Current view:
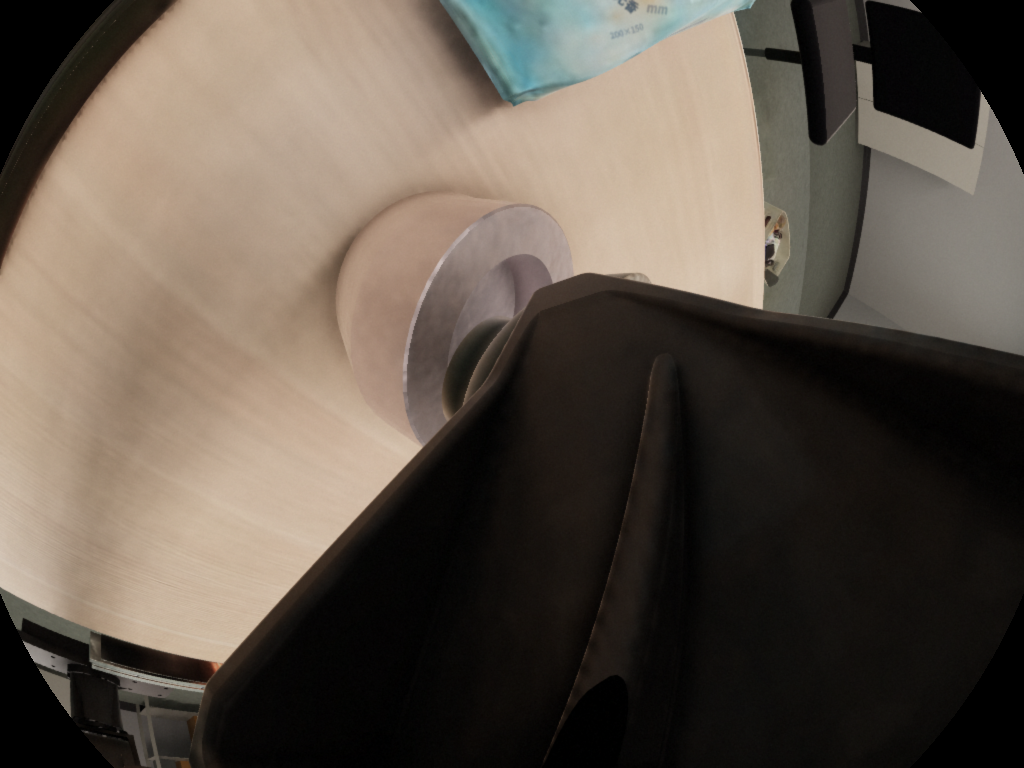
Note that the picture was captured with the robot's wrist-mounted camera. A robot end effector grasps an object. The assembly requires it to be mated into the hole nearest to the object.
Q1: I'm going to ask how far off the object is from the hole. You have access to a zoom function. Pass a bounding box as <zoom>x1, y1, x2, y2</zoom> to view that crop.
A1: <zoom>40, 0, 630, 590</zoom>
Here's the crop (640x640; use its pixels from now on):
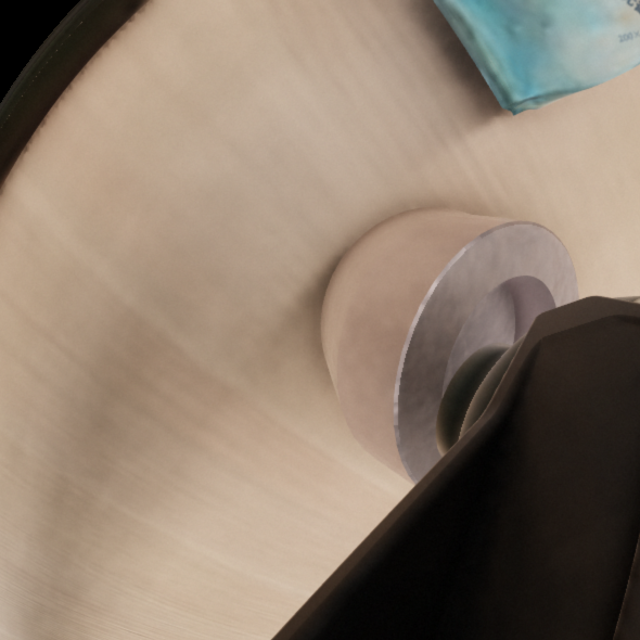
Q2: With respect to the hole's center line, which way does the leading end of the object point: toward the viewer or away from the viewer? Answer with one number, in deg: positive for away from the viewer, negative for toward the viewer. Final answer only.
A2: 0
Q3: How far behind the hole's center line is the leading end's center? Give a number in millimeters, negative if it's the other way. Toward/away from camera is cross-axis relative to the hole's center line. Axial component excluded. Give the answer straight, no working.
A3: -32.7
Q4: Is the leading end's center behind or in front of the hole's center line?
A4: in front
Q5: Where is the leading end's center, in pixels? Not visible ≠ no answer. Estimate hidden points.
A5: [483, 406]
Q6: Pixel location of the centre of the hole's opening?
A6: [509, 369]
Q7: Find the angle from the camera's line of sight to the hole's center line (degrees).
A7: 59
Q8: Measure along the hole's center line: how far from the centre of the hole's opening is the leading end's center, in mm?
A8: 17.0 mm
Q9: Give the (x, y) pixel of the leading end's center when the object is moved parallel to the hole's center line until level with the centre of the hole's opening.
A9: [436, 385]
